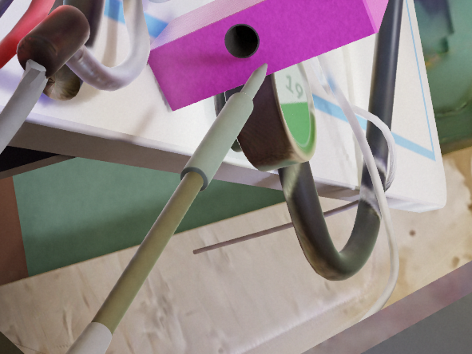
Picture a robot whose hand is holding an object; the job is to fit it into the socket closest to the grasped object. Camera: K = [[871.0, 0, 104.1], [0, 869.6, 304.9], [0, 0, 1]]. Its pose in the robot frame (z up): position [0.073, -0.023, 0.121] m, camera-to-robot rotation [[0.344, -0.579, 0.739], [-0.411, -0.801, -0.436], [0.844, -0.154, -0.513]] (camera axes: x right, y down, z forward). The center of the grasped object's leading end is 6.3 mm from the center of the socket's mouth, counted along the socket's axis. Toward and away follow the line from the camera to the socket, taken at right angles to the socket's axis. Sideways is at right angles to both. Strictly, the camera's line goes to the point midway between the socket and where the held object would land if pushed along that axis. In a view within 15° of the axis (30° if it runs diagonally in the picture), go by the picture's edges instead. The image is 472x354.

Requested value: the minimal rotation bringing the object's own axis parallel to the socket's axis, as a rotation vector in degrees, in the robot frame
[0, 3, -1]
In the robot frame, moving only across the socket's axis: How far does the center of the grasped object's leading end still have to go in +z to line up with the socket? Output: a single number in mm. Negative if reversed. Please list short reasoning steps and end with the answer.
Move right ≈ -9.8 mm, along [0.00, -0.76, 0.65]
Move away from the camera ≈ 0.1 mm, along [0.00, -0.65, -0.76]
z: -9.8 × 0.65 + 0.1 × -0.76 = -6.4 mm
Answer: -6.4
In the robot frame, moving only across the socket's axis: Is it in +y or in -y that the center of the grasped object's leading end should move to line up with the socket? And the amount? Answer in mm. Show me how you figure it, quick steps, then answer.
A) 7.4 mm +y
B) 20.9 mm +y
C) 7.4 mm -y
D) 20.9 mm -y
Move right ≈ -9.8 mm, along [0.00, -0.76, 0.65]
Move away from the camera ≈ 0.1 mm, along [0.00, -0.65, -0.76]
y: -9.8 × -0.76 + 0.1 × -0.65 = 7.4 mm
Answer: A
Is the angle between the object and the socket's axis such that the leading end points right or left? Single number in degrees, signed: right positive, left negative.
1
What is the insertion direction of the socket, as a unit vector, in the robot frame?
[1.00, 0.00, 0.00]
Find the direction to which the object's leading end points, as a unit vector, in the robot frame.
[1.00, 0.02, 0.06]
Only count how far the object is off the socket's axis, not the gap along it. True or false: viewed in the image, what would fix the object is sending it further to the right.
False
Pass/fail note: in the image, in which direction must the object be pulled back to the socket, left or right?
Left
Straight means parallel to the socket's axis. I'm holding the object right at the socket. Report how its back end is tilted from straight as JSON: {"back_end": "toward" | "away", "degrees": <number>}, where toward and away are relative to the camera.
{"back_end": "away", "degrees": 3}
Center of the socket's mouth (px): [241, 41]
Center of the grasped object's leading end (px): [265, 64]
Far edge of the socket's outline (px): [234, 54]
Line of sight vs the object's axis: 27°
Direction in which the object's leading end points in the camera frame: [0.38, -0.60, 0.70]
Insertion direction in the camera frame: [0.34, -0.58, 0.74]
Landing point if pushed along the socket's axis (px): [269, 57]
